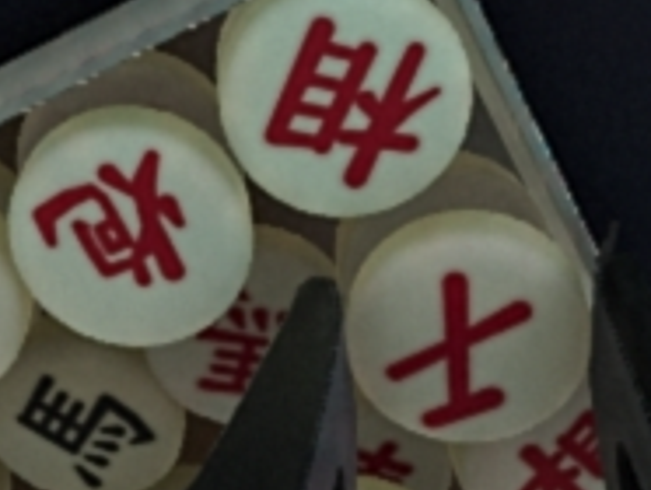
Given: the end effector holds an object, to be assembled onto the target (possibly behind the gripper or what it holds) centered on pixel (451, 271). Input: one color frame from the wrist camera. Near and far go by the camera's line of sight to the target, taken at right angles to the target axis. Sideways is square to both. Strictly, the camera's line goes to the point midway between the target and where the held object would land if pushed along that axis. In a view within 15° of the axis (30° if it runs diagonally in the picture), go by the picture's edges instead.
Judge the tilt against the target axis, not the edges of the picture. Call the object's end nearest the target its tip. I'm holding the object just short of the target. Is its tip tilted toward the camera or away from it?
Away from the camera.
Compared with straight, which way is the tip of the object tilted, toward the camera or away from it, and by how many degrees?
Away from the camera, 8°
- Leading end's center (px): (467, 310)
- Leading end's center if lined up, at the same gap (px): (469, 305)
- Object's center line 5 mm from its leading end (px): (468, 331)
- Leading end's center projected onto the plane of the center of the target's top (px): (449, 276)
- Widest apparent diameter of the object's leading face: 231 px
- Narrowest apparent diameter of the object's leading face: 199 px
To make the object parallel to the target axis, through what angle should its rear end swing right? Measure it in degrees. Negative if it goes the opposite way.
11
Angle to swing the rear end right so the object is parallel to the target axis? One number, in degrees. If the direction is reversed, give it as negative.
11
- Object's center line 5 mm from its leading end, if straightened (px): (478, 332)
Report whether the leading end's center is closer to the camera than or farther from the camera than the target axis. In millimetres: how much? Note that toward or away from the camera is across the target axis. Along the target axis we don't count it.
Farther, 0.5 mm
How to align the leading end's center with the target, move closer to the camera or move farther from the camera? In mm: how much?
Closer, 0.5 mm
